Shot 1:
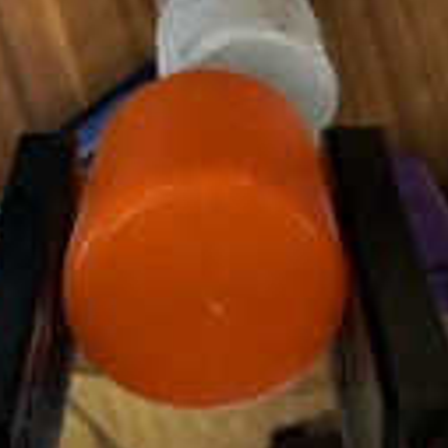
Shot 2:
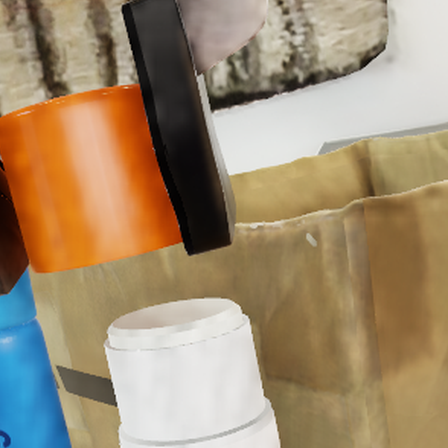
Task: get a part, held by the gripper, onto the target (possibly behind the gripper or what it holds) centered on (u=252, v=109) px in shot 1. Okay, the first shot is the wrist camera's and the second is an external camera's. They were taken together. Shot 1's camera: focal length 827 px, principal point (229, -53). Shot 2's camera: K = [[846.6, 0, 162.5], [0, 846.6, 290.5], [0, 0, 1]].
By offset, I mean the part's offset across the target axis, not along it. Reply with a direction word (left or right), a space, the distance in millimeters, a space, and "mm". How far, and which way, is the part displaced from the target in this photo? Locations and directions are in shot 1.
left 7 mm

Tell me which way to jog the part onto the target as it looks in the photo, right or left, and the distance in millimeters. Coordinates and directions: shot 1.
Right, 7 millimeters

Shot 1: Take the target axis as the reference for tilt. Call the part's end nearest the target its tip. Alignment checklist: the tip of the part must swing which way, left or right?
left

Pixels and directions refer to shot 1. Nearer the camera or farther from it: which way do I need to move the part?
Nearer the camera.

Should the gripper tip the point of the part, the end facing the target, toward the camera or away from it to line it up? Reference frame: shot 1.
Toward the camera

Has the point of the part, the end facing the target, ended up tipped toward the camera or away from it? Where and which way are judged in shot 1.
Away from it

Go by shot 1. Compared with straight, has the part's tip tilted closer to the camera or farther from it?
Farther from the camera.
